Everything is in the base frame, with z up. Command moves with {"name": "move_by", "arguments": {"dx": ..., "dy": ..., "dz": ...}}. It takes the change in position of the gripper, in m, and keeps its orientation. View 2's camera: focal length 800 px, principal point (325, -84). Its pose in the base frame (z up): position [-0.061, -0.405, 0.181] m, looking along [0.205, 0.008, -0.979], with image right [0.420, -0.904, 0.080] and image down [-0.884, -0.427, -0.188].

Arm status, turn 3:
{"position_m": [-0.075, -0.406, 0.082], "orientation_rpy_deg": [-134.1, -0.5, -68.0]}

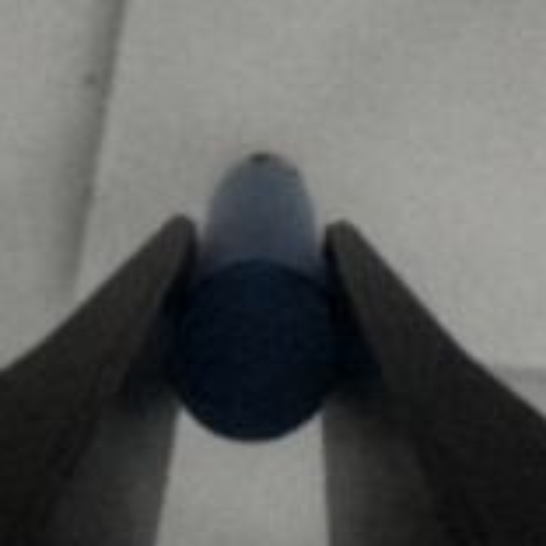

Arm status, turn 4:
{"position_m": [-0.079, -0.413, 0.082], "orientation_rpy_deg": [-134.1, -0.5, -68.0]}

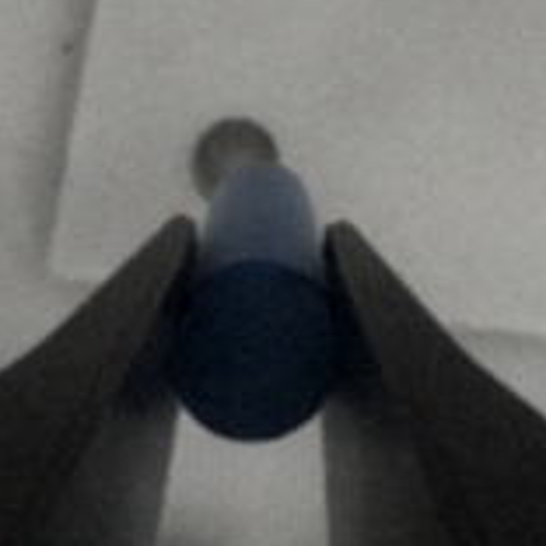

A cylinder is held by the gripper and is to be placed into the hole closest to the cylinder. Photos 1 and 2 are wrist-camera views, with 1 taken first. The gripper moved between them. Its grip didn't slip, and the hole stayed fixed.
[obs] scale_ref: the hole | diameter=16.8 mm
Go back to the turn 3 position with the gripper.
{"name": "move_by", "arguments": {"dx": 0.004, "dy": 0.007, "dz": 0.000}}
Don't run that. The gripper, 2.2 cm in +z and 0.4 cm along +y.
{"name": "move_by", "arguments": {"dx": 0.000, "dy": 0.004, "dz": 0.022}}
